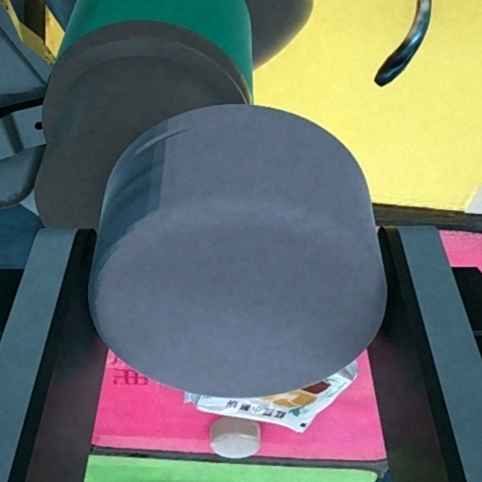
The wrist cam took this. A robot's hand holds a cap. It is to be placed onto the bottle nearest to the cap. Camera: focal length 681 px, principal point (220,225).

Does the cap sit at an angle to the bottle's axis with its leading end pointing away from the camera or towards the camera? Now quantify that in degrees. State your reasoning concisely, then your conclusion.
If it were straight, the cap would be seen about 43° from end-on
It's seen about 42° from end-on
Its back end leans 43 - 42 = 1° towards the camera, so its leading end points away from the camera
Final answer: Away, 1°

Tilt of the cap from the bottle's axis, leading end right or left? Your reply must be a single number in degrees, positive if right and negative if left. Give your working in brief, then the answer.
Leading end at (236,214)
20 mm back along its center line: (236,317)
If it were straight, that would be at (238,320)
The difference has a component of 1.8 px left
At about 7.75 px/mm, that's 1.8 / 7.75 = 0.2 mm
Its back end leans asin(0.2 / 20) = 1° that way, so its leading end points right
Final answer: +1

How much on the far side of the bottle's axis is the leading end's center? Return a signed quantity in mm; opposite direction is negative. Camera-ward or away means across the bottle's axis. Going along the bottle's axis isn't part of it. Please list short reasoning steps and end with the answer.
Leading end at (236,214), bottle at (135,209)
Gap along the axis ≈ 4.1 mm
Pushed straight on, it lands at (236,196)
Its miss has a component of 19.4 px towards the camera
Scale that way ≈ 4.76 px/mm
Offset = 19.4 / 4.76 = 4.1 mm
Final answer: -4.1

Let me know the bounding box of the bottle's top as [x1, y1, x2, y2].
[33, 126, 235, 276]

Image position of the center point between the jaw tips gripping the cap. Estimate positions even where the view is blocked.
(236,302)

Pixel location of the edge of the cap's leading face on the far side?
(225,300)

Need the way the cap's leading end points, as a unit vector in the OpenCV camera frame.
[0.02, -0.68, 0.74]

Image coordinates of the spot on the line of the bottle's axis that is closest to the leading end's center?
(132,227)
